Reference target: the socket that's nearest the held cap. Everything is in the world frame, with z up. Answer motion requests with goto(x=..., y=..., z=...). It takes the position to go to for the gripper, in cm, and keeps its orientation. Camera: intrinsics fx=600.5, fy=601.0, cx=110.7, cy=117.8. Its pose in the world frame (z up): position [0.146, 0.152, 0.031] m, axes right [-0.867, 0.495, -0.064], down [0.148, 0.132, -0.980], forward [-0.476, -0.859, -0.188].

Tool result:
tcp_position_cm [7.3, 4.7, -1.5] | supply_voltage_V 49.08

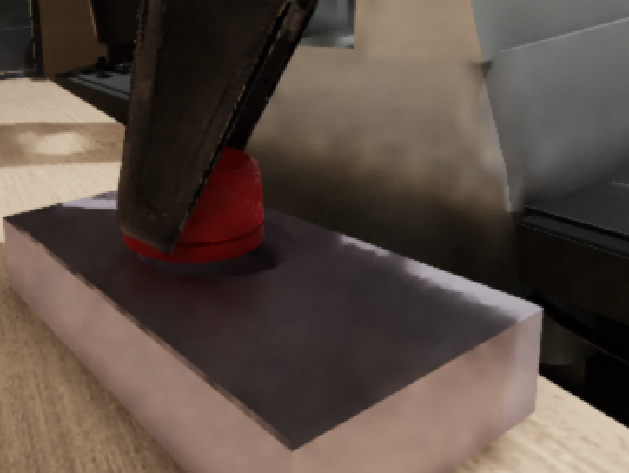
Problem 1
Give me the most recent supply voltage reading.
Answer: 49.08 V

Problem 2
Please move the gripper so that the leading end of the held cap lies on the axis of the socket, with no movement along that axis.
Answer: goto(x=6.7, y=4.7, z=-1.5)
